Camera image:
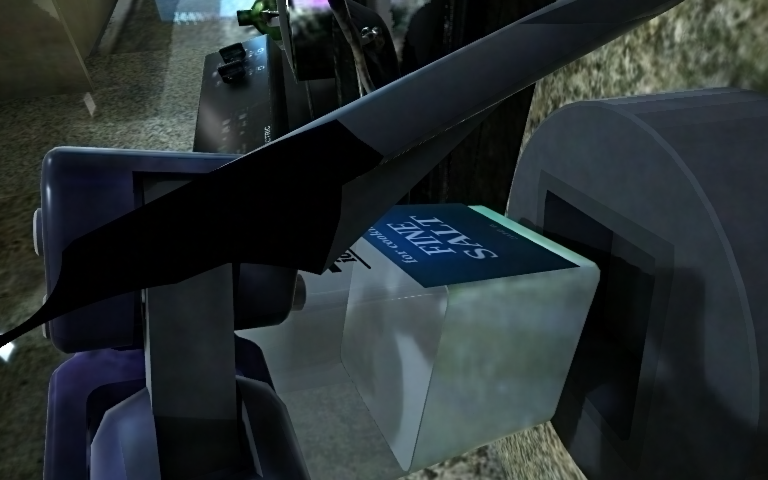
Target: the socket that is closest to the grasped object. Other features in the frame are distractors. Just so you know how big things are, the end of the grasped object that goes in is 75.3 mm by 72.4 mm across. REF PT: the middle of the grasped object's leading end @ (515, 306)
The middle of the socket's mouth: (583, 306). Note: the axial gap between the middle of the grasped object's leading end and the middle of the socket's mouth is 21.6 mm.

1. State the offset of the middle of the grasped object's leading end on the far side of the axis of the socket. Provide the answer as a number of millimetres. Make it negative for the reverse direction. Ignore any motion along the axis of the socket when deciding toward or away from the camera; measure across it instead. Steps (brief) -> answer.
Leading end at (515, 306), socket at (583, 306)
Gap along the axis ≈ 21.6 mm
Pushed straight in, it lands at (559, 299)
Its miss has a component of 21.1 px away from the camera
Scale that way ≈ 1.07 px/mm
Offset = 21.1 / 1.07 = 19.7 mm
So: 19.7
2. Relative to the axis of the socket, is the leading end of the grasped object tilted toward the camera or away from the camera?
Away
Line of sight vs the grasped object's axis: 45 degrees
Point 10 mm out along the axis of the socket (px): (560, 310)
